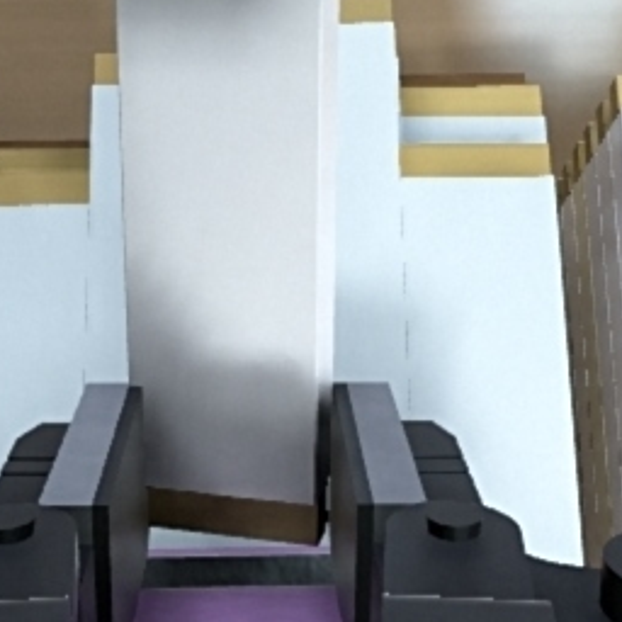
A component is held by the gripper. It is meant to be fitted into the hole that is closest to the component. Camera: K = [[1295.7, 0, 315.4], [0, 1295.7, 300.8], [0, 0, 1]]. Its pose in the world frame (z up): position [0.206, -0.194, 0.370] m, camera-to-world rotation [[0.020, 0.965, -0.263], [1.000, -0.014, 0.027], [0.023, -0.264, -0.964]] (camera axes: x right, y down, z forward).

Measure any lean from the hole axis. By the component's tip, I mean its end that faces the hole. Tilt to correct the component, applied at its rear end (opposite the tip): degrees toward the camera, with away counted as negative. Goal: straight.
-12.7°
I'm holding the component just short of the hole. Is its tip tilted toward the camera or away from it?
Away from the camera.
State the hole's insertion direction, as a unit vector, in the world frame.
[0.94, 0.00, -0.35]
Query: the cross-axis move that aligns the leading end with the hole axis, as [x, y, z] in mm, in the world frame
[-0.1, 0.2, -0.2]
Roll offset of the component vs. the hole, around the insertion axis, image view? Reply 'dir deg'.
cw 13.7
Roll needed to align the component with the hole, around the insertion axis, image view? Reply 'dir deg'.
ccw 13.7
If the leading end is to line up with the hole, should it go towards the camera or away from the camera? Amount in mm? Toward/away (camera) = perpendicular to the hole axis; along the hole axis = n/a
0.2 mm away
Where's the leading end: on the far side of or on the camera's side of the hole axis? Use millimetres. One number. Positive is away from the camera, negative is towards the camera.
-0.2
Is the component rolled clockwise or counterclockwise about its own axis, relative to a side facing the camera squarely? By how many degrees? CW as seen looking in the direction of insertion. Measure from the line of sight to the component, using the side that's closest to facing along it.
16.0° clockwise
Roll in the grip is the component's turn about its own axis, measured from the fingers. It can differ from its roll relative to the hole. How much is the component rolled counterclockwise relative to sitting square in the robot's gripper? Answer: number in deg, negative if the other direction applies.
-14.8
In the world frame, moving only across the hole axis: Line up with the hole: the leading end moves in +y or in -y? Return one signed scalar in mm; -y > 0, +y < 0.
-0.2
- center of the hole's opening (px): [235, 570]
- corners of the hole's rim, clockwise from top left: [134, 557], [339, 553], [344, 584], [121, 588]
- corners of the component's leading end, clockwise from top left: [152, 509], [327, 529], [318, 548], [139, 527]
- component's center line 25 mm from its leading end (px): [231, 336]
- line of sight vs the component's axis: 62.3°
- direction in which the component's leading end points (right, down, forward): [-0.01, 0.95, 0.31]
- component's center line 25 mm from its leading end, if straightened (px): [229, 326]
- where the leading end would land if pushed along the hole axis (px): [233, 571]
